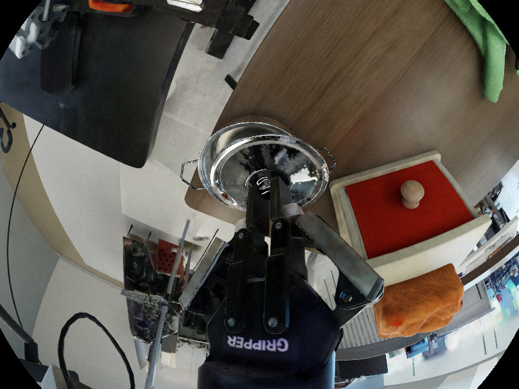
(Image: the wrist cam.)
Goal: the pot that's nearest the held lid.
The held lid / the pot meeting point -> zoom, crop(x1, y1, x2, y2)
crop(150, 60, 430, 340)
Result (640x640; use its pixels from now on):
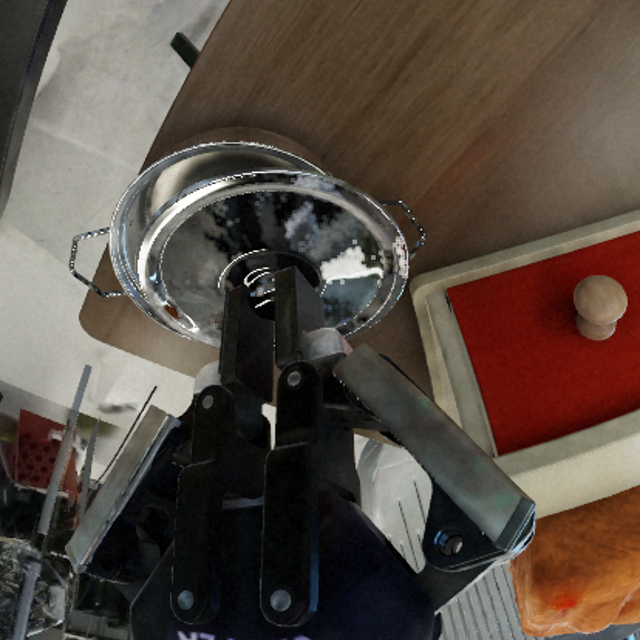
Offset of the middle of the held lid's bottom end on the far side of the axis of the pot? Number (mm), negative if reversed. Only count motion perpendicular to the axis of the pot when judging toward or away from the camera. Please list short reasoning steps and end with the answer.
Leading end at (271, 278), pot at (236, 262)
Gap along the axis ≈ 9.9 mm
Pushed straight on, it lands at (272, 261)
Its miss has a component of 3.1 px toward the camera
Scale that way ≈ 2.07 px/mm
Offset = 3.1 / 2.07 = 1.5 mm
Final answer: -1.5
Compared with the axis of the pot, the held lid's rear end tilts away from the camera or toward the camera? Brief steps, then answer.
Leading end at (271, 278)
10 mm back along its center line: (272, 300)
If it were straight, that would be at (271, 297)
The difference has a component of 2.8 px away from the camera
At about 2.12 px/mm, that's 2.8 / 2.12 = 1.3 mm
Its rear end leans asin(1.3 / 10) = 7° that way, so its leading end points toward the camera
Final answer: away
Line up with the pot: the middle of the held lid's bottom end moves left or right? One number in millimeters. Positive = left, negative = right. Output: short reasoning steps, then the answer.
Leading end at (271, 278), pot at (236, 262)
Gap along the axis ≈ 9.9 mm
Pushed straight on, it lands at (272, 261)
Its miss has a component of 35.9 px right
Scale that way ≈ 2.66 px/mm
Offset = 35.9 / 2.66 = 13.5 mm
Final answer: 13.5
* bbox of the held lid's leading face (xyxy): [136, 166, 407, 351]
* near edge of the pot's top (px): (239, 140)
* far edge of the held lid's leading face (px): (263, 352)
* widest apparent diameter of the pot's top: 258 px
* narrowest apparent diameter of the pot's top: 205 px
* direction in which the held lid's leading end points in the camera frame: [0.03, -0.79, 0.61]
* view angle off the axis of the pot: 39°
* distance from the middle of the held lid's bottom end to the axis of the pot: 13.6 mm
